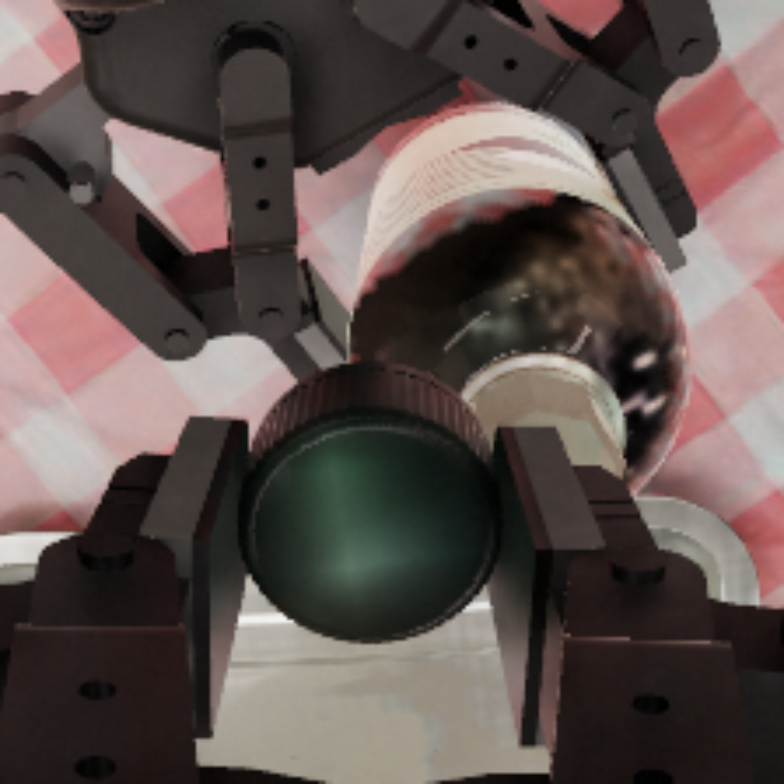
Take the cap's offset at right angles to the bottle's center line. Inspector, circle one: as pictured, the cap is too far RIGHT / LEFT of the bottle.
Left

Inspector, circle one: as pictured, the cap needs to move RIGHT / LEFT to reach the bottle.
Right

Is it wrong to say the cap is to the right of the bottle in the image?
Yes

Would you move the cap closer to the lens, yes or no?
No

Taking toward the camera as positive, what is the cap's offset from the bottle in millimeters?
17 mm
